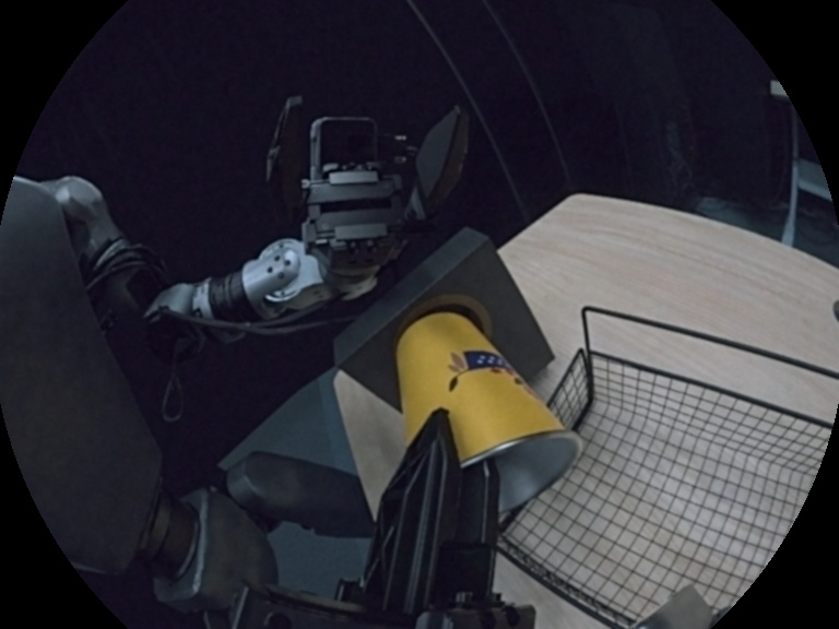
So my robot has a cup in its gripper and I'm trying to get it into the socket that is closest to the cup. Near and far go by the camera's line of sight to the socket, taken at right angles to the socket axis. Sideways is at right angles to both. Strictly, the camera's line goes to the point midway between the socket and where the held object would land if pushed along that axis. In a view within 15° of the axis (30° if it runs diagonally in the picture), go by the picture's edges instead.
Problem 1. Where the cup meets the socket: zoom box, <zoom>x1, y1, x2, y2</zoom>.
<zoom>300, 260, 610, 570</zoom>
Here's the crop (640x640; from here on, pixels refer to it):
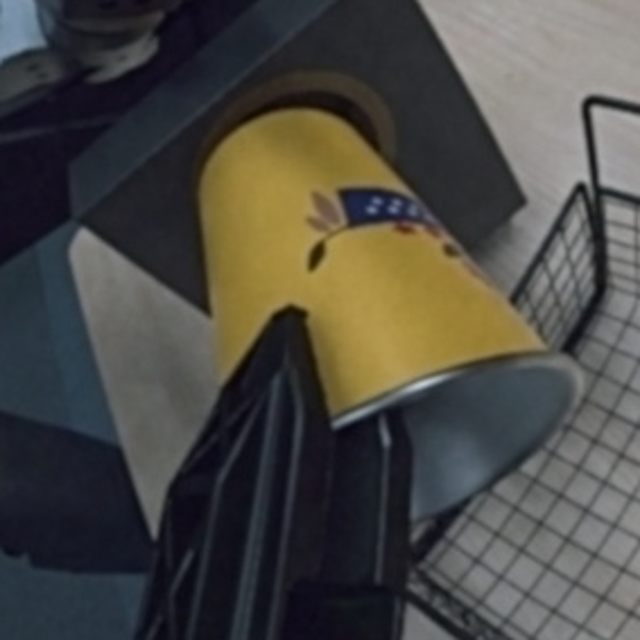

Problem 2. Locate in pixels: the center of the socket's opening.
(299, 171)

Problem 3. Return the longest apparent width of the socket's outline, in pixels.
179

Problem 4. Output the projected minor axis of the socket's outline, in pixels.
139

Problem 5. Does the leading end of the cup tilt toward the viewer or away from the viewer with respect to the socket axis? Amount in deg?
2° toward

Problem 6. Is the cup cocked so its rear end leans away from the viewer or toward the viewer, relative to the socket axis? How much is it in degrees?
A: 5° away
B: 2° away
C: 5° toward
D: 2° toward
B

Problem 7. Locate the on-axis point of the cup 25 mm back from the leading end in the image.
(305, 228)

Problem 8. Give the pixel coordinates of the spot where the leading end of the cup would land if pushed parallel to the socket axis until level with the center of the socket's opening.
(277, 169)

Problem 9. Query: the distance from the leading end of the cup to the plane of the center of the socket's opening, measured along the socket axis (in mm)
7

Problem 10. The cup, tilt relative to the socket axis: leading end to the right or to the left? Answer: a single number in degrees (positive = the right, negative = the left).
5

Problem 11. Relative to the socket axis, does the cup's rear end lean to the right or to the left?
Left

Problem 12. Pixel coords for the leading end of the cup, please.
(284, 180)

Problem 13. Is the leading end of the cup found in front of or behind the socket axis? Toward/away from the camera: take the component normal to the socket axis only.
In front

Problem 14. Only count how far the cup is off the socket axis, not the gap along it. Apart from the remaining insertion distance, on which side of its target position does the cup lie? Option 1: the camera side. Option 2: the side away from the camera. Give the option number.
1

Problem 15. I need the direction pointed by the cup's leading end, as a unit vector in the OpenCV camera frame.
[-0.22, -0.51, 0.83]

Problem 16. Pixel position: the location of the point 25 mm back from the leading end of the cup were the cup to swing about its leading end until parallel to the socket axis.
(310, 223)
